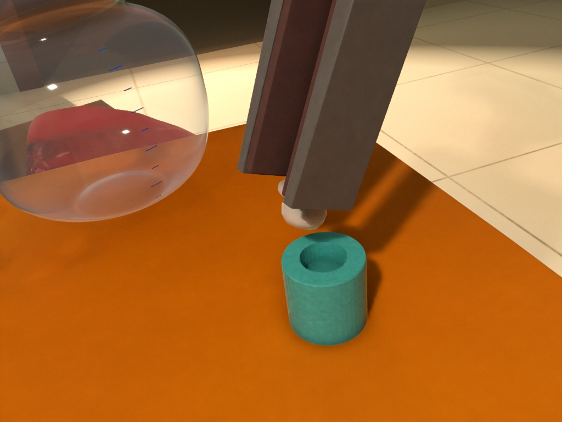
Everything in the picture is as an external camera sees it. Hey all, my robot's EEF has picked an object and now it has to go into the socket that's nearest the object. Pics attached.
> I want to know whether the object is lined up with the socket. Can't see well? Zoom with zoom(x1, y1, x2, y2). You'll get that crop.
zoom(220, 180, 360, 320)
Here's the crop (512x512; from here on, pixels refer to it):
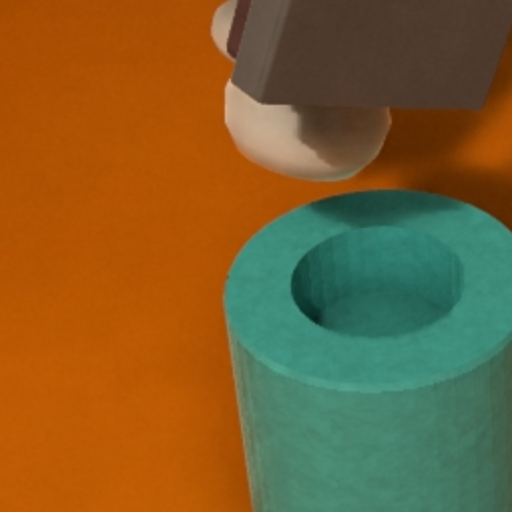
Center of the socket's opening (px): (377, 279)
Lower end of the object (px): (297, 153)
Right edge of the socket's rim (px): (465, 272)
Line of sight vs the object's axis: 68°
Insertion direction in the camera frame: [0.11, 0.83, 0.54]
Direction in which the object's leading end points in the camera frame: [-0.19, 0.91, 0.36]
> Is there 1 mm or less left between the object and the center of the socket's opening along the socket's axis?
No
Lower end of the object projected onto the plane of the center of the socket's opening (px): (308, 259)
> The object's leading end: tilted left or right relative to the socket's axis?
Left
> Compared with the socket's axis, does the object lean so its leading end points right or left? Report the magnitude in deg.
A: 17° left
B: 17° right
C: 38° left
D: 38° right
A
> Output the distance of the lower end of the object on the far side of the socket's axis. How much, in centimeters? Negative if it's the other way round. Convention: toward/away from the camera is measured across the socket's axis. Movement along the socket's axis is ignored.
0.3
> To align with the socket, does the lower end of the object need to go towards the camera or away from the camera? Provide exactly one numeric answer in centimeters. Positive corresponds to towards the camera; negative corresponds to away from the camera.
0.3
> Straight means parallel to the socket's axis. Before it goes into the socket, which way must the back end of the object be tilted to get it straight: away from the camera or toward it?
The back end must be tilted 12° toward the camera.
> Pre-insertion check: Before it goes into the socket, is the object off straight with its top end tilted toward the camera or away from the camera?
Its top end is tilted 12° away from the camera.
